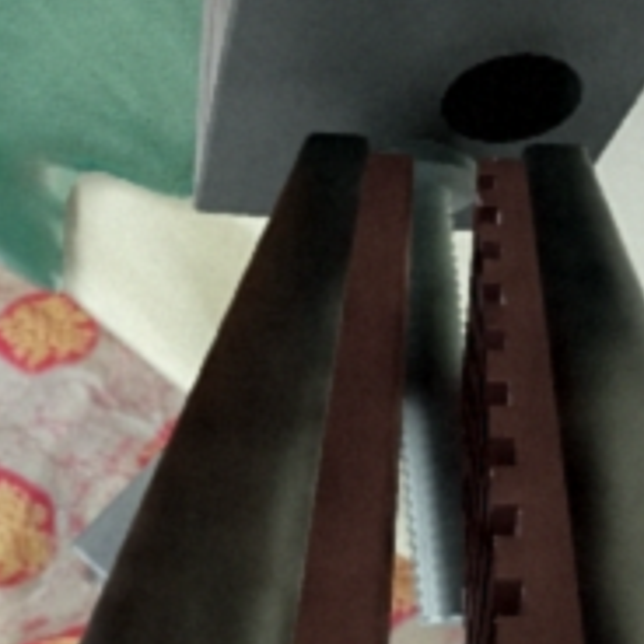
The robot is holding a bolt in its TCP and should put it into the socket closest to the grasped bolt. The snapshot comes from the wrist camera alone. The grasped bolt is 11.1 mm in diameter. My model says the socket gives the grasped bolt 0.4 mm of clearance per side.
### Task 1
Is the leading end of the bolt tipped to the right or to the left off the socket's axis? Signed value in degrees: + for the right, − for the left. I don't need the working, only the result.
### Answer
1

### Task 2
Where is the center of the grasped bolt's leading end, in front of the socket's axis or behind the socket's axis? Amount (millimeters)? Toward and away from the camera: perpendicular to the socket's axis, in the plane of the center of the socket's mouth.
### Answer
Behind, 1.7 mm

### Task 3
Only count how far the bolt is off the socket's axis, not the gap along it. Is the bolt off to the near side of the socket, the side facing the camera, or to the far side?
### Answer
far

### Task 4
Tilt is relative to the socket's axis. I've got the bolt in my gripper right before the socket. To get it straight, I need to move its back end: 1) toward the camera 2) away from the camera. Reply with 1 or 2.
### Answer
1

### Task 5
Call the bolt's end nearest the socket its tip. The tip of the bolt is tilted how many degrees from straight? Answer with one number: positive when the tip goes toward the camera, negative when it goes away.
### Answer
+7°

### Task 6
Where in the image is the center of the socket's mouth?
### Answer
[512, 100]

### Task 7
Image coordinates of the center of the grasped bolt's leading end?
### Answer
[409, 157]

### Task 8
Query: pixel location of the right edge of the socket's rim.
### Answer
[583, 89]

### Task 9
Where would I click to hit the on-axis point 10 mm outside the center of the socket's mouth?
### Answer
[531, 201]

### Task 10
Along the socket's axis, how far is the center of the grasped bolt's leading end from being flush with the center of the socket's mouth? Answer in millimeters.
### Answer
3.0 mm

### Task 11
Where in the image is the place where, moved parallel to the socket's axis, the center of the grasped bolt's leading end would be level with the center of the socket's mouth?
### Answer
[406, 128]

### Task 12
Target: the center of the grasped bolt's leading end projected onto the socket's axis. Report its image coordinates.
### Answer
[518, 129]
